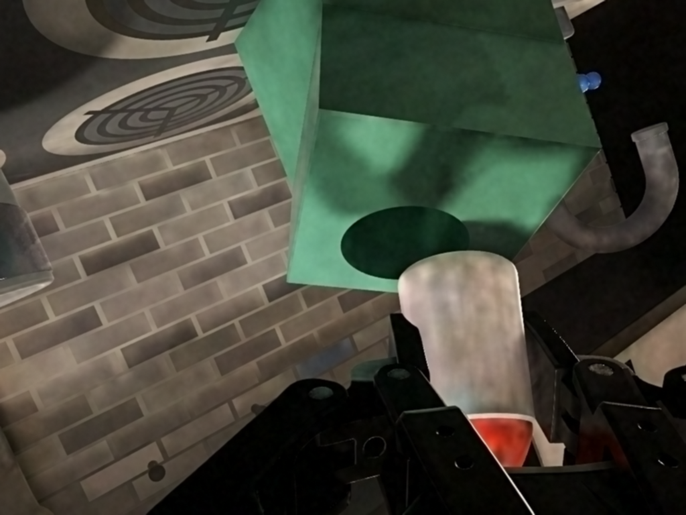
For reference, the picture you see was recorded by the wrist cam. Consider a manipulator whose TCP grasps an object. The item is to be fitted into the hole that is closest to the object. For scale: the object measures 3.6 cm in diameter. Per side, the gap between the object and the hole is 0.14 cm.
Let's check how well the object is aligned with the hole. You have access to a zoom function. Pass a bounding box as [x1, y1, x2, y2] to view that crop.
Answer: [280, 130, 640, 490]
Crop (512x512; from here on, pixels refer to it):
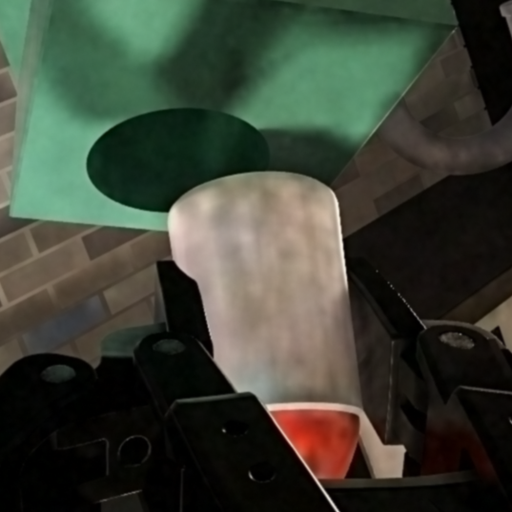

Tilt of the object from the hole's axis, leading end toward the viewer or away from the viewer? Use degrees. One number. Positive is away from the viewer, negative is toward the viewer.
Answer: -7

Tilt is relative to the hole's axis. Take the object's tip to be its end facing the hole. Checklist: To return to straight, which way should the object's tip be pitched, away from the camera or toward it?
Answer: The tip should be pitched 7° away from the camera.

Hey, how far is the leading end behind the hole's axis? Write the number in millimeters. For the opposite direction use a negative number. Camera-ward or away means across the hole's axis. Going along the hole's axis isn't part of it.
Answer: 9.4

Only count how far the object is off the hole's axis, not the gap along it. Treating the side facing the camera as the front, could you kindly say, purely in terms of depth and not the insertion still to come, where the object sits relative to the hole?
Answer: Behind it
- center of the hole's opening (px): (177, 165)
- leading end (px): (250, 205)
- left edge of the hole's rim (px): (87, 174)
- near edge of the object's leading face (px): (249, 168)
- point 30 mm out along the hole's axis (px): (186, 293)
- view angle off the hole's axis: 56°
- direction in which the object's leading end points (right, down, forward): [-0.03, -0.89, 0.45]
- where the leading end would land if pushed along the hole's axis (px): (247, 182)
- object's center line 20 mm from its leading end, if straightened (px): (260, 289)
